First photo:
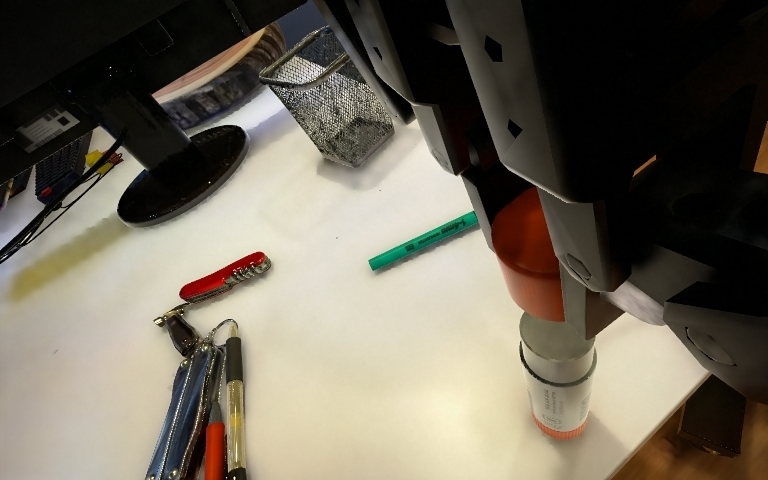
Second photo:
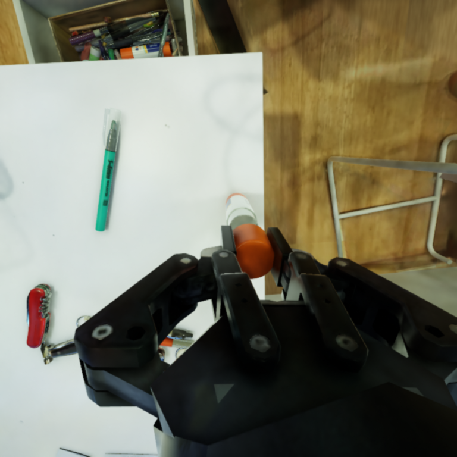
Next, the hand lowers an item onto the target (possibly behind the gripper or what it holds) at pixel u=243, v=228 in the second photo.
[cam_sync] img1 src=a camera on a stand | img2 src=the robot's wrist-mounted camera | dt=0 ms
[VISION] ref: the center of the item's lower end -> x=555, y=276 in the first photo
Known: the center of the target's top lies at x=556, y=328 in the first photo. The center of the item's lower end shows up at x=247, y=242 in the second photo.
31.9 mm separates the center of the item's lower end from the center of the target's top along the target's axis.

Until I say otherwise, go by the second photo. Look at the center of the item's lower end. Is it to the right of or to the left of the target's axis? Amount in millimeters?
0 mm
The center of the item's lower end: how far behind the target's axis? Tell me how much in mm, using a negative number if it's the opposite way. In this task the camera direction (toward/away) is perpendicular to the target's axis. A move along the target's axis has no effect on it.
-1
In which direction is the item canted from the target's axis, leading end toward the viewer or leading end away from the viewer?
Toward
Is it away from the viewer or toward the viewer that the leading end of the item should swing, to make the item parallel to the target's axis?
Away
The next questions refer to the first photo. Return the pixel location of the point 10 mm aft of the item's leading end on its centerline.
x=553, y=258
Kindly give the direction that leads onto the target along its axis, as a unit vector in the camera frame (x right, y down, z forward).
[0.34, 0.62, 0.71]
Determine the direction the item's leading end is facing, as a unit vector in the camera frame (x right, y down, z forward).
[0.41, 0.54, 0.74]
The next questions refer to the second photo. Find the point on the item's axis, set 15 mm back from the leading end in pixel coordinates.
x=250, y=252
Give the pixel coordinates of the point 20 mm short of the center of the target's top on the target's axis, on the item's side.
x=246, y=236
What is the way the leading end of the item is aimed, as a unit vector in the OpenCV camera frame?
[-0.06, -0.40, 0.92]
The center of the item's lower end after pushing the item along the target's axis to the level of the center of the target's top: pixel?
x=243, y=228
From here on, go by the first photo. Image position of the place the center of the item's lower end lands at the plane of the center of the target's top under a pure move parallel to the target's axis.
x=556, y=327
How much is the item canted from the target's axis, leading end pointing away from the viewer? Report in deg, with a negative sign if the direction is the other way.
+6
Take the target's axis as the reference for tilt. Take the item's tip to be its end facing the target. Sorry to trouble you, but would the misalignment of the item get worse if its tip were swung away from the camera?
Yes
